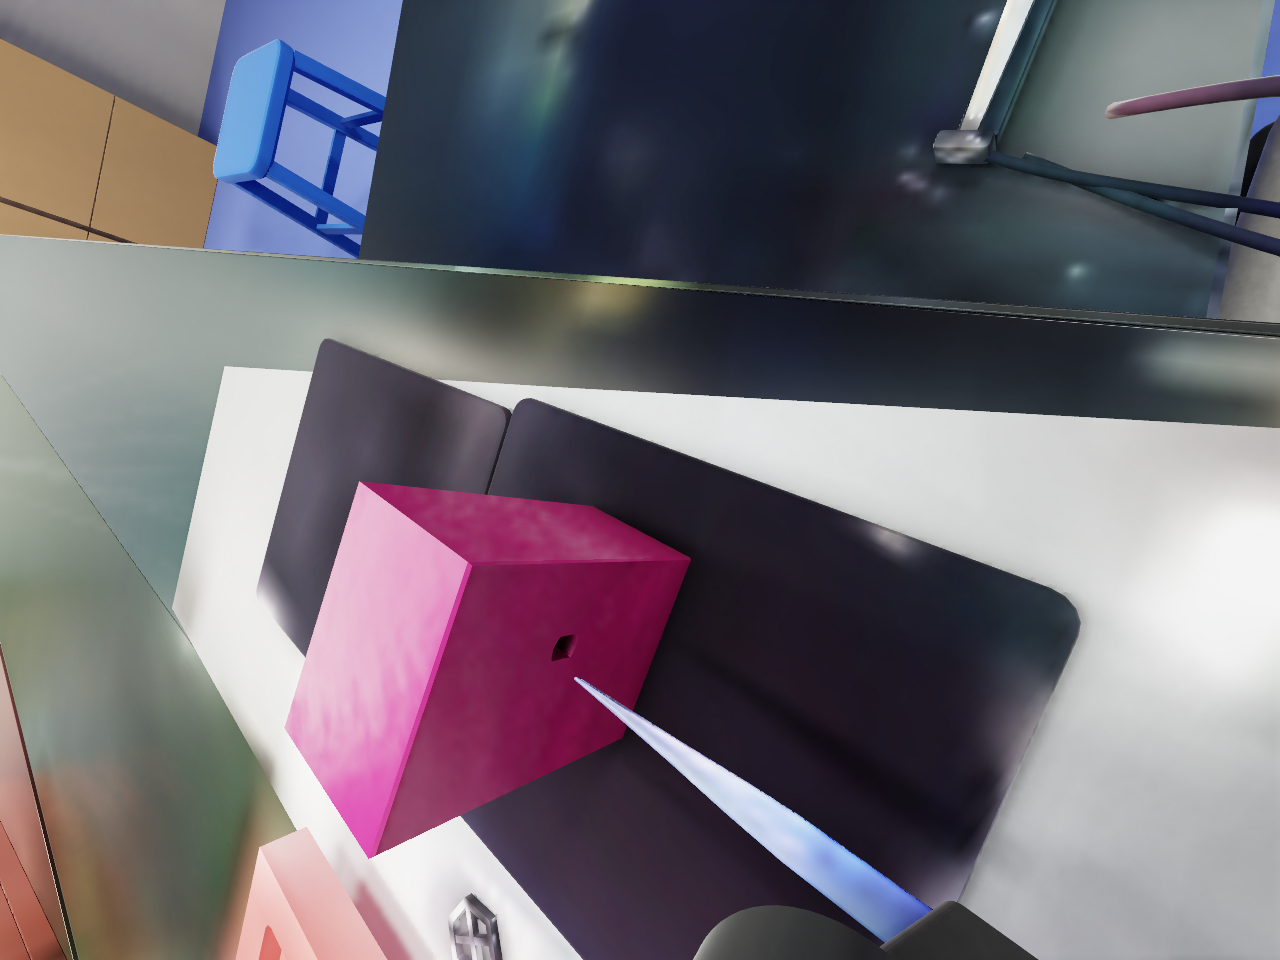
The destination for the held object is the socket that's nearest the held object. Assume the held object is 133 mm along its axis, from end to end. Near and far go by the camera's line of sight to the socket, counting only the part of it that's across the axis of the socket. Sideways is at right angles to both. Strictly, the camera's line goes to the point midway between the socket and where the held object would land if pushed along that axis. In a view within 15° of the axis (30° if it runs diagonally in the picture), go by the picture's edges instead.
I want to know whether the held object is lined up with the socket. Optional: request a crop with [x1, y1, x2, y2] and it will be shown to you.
[490, 580, 710, 800]
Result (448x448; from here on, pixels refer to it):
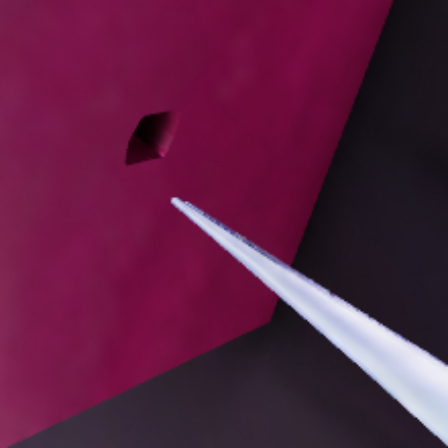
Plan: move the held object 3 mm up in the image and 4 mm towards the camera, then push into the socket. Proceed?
Not yet. That move goes the wrong way. Tilt the held object's tail end 10° towards the camera, pivoting on its leading end. Shift the held object 3 mm up in the image and 4 mm away from the camera. Then push it straight in.
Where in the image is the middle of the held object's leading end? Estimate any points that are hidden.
[179, 201]
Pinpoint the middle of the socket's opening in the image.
[152, 137]
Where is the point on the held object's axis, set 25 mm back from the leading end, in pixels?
[385, 355]
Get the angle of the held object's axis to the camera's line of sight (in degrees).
70°
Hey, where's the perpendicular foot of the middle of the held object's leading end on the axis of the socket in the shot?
[214, 184]
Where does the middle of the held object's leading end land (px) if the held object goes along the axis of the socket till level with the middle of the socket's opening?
[117, 151]
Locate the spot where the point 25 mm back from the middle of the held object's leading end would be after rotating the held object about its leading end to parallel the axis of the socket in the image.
[372, 355]
